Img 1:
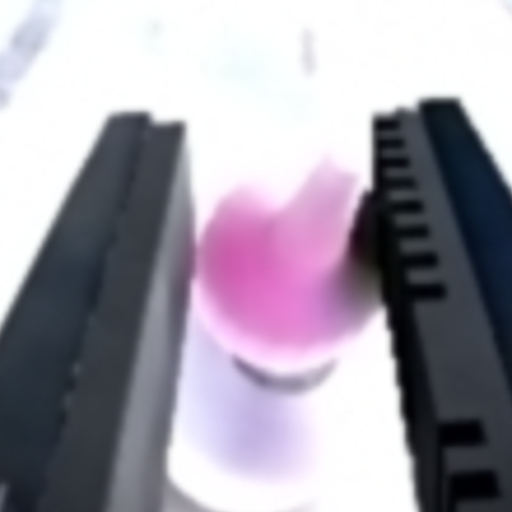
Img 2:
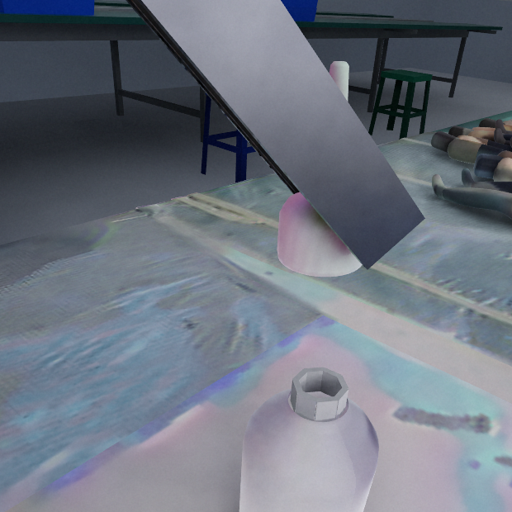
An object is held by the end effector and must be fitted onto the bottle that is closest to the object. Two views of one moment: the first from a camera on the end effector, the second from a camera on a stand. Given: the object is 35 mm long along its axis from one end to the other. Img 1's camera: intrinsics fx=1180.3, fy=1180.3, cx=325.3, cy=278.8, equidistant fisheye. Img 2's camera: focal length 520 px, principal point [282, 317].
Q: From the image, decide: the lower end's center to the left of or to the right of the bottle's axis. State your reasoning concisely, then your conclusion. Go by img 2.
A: Lower end at [320, 258], bottle at [320, 383]
Gap along the axis ≈ 31.1 mm
Pushed straight on, it lands at [305, 384]
Its miss has a component of 14.9 px to the left
Scale that way ≈ 4.46 px/mm
Offset = 14.9 / 4.46 = 3.3 mm
Answer: left

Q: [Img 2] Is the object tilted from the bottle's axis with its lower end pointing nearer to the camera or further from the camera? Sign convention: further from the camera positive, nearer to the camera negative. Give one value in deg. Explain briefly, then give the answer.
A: If it were straight, the object would be seen about 65° from end-on
It's seen about 59° from end-on
Its back end leans 65 - 59 = 6° nearer to the camera, so its lower end points further from the camera
Answer: +6

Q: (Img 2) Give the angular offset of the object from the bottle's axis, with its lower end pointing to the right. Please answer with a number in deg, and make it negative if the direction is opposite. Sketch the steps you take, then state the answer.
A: Lower end at [320, 258]
30 mm back along its center line: [336, 95]
If it were straight, that would be at [340, 91]
The difference has a component of 2.8 px to the left
At about 6.28 px/mm, that's 2.8 / 6.28 = 0.4 mm
Its back end leans asin(0.4 / 30) = 1° that way, so its lower end points to the right
Answer: +1
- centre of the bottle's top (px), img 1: [285, 327]
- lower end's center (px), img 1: [284, 280]
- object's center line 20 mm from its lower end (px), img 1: [312, 218]
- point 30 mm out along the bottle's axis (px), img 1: [288, 247]
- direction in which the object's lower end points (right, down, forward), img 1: [-0.14, 0.23, 0.96]
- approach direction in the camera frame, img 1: [-0.04, 0.28, 0.96]
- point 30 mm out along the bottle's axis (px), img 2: [336, 263]
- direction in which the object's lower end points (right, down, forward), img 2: [-0.04, 0.79, 0.62]
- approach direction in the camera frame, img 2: [-0.07, 0.85, 0.53]
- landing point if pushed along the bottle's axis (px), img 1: [282, 356]

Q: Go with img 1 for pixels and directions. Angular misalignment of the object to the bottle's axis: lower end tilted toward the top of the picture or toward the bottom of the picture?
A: up
